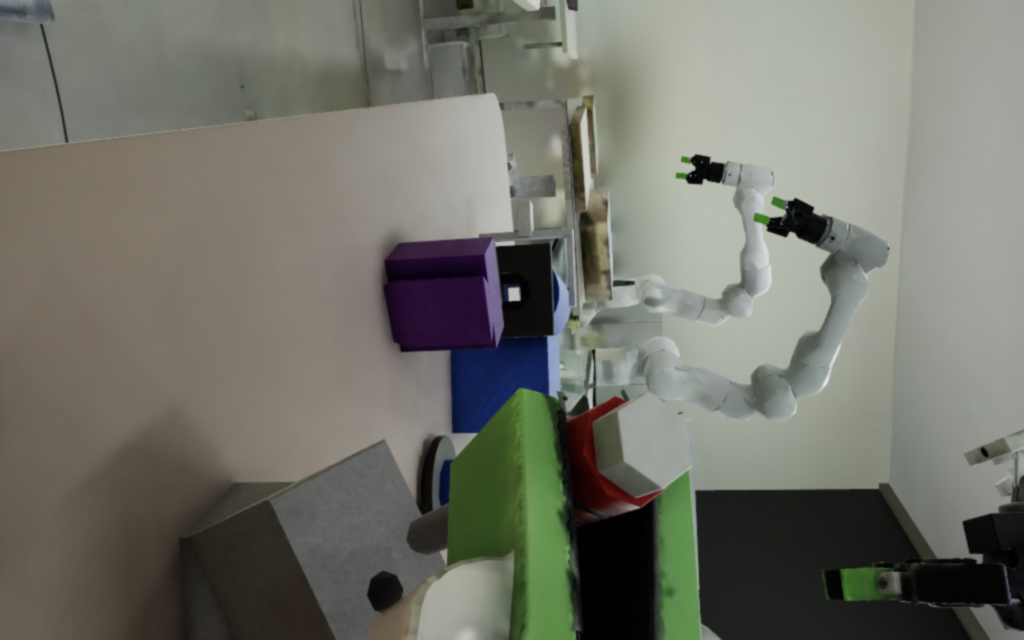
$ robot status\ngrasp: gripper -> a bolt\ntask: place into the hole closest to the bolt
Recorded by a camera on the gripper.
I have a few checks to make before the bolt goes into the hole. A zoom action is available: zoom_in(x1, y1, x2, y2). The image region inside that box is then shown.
zoom_in(290, 450, 480, 640)
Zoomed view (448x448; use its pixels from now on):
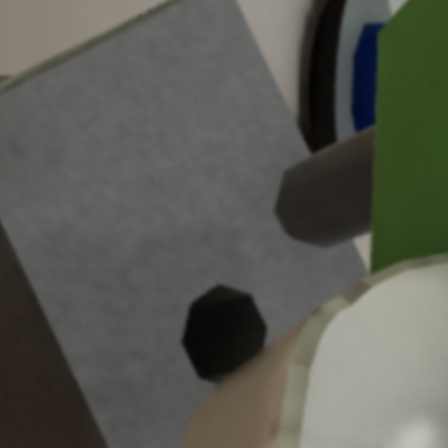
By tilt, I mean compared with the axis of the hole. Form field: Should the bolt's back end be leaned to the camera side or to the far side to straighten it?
The back end should be leaned 11° to the far side.
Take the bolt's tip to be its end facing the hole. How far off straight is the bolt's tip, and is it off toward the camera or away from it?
11°, away from the camera
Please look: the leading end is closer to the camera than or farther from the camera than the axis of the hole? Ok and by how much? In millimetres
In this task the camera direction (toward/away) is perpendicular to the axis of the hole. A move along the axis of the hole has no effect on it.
0.7 mm closer
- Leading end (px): (298, 209)
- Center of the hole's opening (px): (225, 335)
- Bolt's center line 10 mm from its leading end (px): (340, 191)
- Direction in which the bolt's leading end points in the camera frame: [-0.48, 0.39, 0.79]
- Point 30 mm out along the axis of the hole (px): (401, 295)
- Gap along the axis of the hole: 18.1 mm
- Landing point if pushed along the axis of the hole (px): (200, 238)
